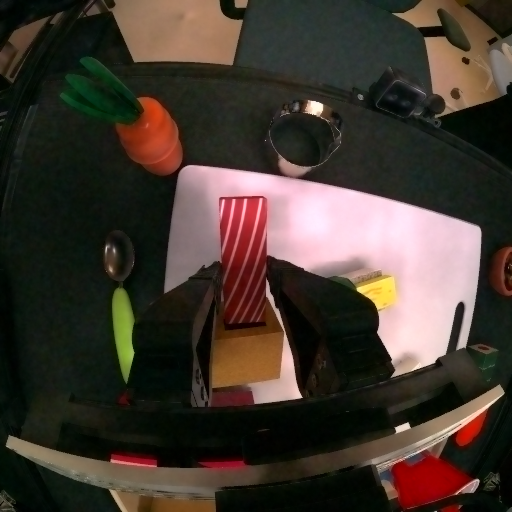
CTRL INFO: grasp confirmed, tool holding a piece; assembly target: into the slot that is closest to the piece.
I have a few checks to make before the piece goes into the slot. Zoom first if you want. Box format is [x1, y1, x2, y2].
[100, 170, 330, 400]
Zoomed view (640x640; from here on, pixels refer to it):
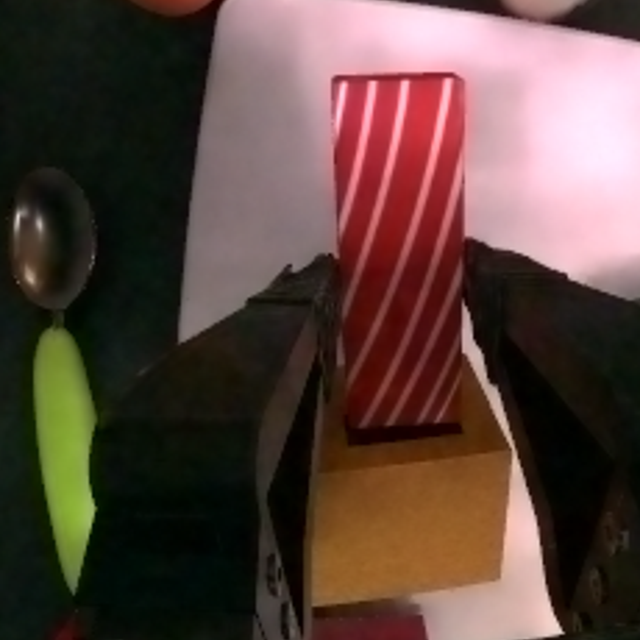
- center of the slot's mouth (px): (402, 424)
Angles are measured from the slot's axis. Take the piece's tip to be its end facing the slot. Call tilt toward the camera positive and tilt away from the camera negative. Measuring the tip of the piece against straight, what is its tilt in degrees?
+2°
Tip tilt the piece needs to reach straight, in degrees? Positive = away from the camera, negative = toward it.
+2°
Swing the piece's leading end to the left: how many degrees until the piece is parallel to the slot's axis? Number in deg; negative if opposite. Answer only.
0
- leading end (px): (402, 414)
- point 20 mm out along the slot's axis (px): (400, 351)
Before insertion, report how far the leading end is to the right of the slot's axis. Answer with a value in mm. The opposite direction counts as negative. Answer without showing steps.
0
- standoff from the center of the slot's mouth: 3 mm
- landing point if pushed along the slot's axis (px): (403, 423)
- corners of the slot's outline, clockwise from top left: (342, 415), (452, 403), (464, 433), (347, 447)
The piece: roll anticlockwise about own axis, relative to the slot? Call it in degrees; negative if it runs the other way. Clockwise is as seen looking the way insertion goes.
-3
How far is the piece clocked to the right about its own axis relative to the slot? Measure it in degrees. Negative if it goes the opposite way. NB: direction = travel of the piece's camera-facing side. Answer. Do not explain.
-3
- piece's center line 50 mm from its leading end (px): (399, 205)
